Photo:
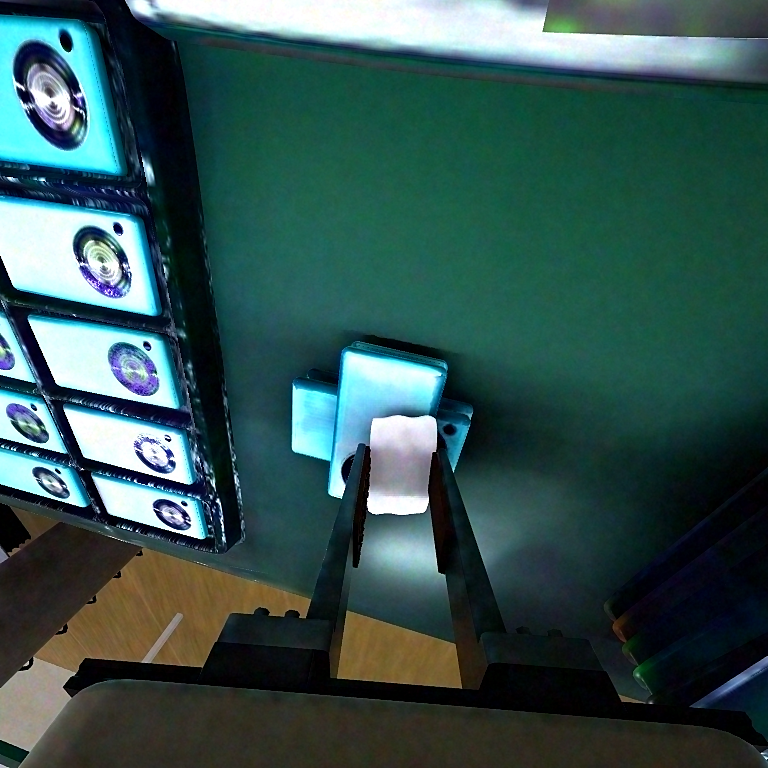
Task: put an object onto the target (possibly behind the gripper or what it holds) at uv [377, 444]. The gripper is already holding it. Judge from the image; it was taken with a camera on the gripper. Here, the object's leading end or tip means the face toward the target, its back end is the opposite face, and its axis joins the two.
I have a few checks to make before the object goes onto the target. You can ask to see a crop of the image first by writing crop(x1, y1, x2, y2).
crop(250, 270, 580, 600)
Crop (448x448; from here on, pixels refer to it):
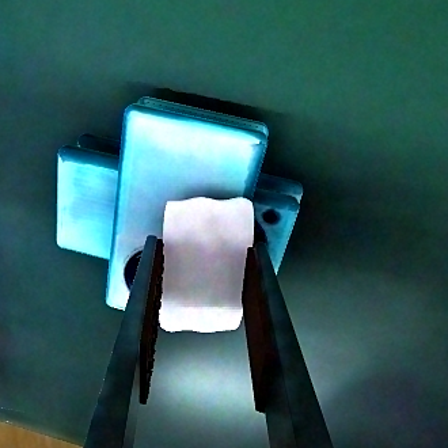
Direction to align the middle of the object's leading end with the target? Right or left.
left
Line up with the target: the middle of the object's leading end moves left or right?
left
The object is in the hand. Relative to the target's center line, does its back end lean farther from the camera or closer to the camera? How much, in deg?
8° closer
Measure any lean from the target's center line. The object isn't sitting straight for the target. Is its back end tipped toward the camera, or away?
Toward
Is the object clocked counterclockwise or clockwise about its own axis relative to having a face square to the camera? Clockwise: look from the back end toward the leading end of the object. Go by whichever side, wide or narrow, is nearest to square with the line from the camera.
clockwise
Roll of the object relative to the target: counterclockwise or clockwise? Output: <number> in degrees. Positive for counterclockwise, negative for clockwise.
6
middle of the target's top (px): (173, 236)
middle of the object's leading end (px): (205, 265)
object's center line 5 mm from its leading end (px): (205, 272)
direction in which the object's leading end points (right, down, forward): [0.03, -0.31, 0.95]
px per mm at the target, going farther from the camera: 1.9
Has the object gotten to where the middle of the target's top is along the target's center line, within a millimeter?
no
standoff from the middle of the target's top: 11.0 mm
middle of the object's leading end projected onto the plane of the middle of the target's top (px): (209, 248)
